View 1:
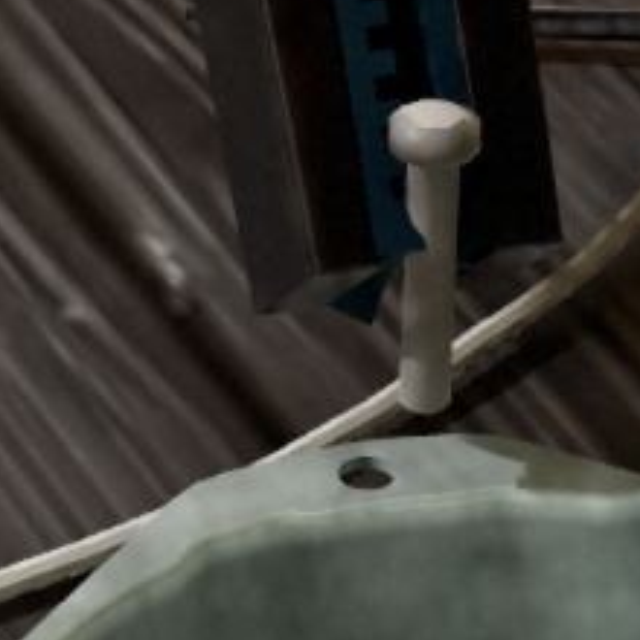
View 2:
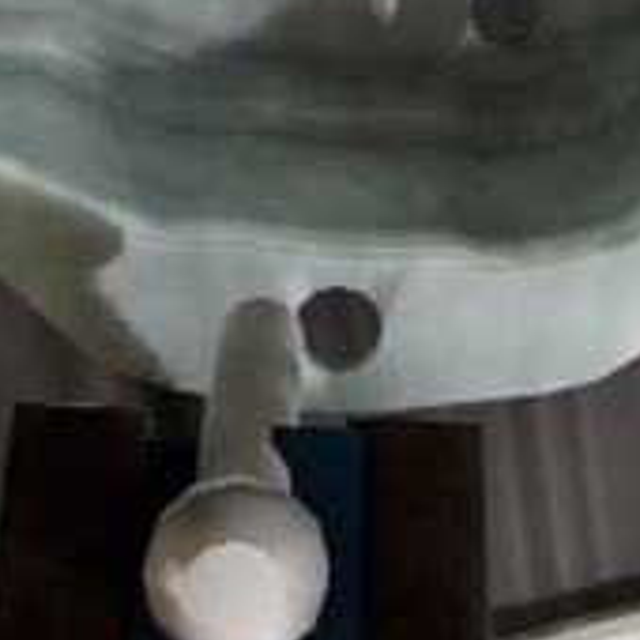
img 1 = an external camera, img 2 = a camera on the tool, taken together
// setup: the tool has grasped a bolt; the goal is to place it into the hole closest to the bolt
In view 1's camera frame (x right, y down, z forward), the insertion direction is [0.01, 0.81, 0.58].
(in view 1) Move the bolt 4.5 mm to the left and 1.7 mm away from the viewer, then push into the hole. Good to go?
Yes. It's already straight, so go ahead.
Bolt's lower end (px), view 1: (424, 403)
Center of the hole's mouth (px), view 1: (367, 473)
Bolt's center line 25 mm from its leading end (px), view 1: (434, 141)
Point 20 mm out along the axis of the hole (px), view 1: (370, 268)
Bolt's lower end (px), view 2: (260, 333)
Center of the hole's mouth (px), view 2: (337, 330)
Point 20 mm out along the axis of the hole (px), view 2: (336, 497)
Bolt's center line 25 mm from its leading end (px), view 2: (236, 564)
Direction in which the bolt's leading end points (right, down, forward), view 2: [0.01, -0.16, 0.99]
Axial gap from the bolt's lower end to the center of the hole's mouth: 8.2 mm
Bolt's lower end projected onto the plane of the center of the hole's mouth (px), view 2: (265, 273)
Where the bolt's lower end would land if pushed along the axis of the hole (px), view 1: (422, 486)
